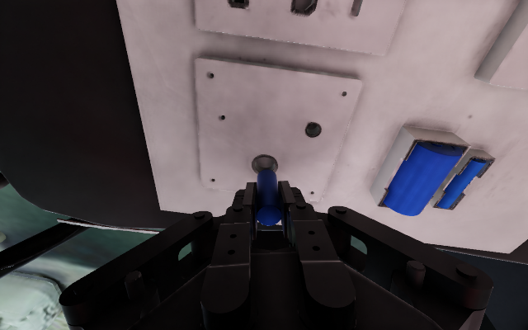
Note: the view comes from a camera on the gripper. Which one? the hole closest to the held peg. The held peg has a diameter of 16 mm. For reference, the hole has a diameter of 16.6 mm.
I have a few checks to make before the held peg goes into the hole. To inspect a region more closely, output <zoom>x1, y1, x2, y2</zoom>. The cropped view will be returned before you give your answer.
<zoom>210, 150, 310, 250</zoom>
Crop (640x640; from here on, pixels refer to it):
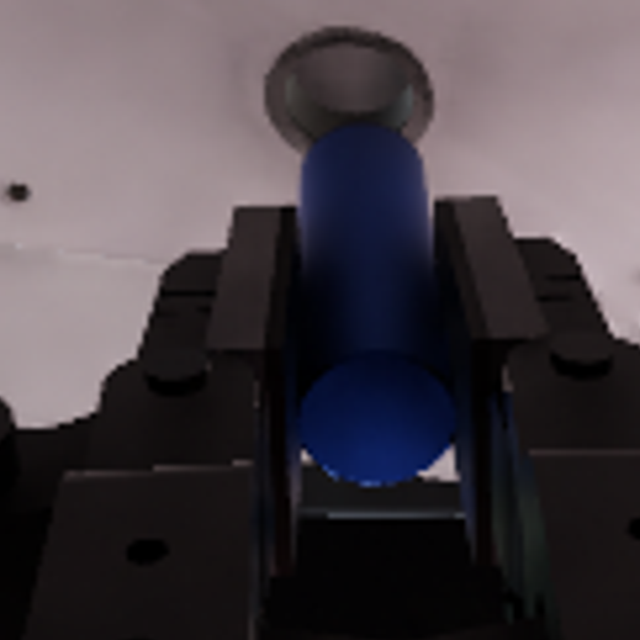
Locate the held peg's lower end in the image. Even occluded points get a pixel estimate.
(362, 176)
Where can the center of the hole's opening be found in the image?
(349, 98)
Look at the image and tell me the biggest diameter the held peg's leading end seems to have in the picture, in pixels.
126 px
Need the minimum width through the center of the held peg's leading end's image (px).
110 px
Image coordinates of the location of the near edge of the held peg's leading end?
(366, 120)
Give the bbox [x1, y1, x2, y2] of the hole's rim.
[284, 44, 413, 150]
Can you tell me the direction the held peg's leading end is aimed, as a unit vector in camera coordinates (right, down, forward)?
[-0.02, -0.42, 0.91]
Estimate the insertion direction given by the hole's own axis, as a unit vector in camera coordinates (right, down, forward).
[0.06, -0.57, 0.82]
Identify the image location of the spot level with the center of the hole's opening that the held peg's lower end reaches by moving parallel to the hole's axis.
(365, 127)
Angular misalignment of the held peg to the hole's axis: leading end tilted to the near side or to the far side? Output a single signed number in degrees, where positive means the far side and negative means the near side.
10
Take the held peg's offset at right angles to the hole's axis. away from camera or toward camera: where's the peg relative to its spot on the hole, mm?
away from camera, 4.4 mm
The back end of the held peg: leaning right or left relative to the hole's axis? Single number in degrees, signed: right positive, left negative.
4
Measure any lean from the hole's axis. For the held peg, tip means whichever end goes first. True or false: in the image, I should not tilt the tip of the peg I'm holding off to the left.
True
